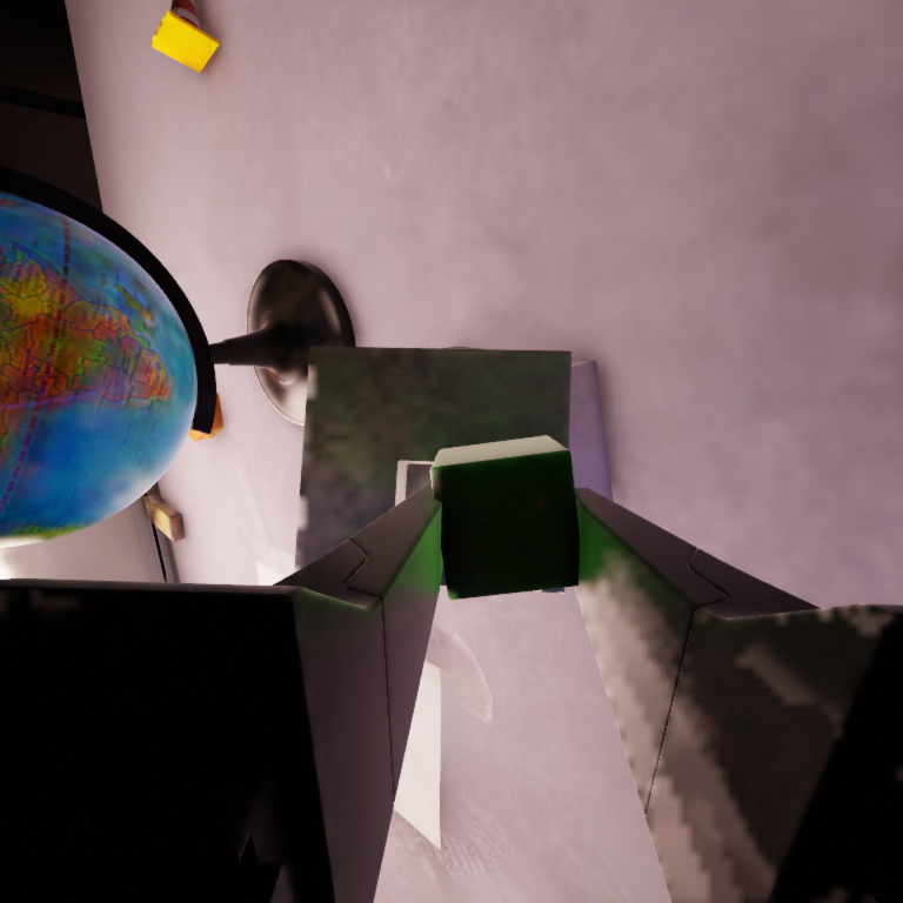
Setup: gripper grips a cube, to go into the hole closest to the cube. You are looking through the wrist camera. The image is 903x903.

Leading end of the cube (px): (499, 495)
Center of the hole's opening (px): (439, 507)
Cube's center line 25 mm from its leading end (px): (507, 524)
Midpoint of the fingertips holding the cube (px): (495, 508)
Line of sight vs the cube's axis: 14 degrees
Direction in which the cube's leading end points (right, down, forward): [0.04, -0.14, 0.99]

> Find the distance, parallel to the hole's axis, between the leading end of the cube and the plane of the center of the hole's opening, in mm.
Can't tell exactly from nearly end-on: roughly 19 to 35 mm. A look from the side would help.
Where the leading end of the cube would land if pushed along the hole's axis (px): (499, 495)

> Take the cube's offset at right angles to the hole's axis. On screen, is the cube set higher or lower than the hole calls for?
higher

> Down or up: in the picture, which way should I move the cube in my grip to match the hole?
down

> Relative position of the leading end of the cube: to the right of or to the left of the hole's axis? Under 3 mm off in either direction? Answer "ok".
Right

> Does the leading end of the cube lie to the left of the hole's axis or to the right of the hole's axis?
Right

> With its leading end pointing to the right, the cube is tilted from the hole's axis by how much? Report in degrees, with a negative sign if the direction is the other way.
-3

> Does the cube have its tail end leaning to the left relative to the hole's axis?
No

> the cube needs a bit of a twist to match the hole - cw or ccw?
cw

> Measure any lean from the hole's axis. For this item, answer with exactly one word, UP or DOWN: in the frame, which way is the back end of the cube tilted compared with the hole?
DOWN

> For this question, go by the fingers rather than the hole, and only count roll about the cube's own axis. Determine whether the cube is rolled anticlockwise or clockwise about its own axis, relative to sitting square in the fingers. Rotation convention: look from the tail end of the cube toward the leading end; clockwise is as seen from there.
Anticlockwise
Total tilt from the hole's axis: 13 degrees
